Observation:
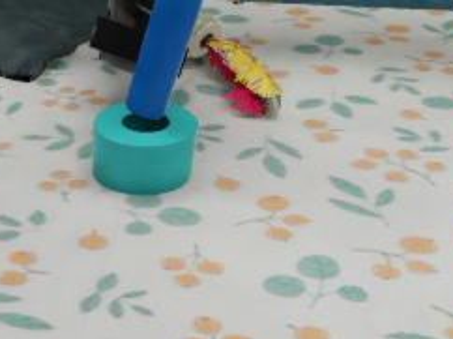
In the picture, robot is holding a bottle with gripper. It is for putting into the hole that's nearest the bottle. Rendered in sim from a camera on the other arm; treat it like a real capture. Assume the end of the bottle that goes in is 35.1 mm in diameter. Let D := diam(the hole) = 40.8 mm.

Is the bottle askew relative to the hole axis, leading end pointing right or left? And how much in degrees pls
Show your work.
Leading end at (143, 111)
50 mm back along its center line: (165, 44)
If it were straight, that would be at (149, 44)
The difference has a component of 15.7 px right
At about 1.27 px/mm, that's 15.7 / 1.27 = 12.4 mm
Its top leans asin(12.4 / 50) = 14° that way, so its leading end points left
Answer: 14° left
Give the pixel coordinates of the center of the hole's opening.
(145, 122)
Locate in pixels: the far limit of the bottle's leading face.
(143, 105)
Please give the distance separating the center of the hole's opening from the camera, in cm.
73.7 cm
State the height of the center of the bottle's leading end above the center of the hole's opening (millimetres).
7.1
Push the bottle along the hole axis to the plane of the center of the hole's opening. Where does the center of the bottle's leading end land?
(143, 120)
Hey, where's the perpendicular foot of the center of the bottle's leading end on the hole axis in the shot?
(146, 113)
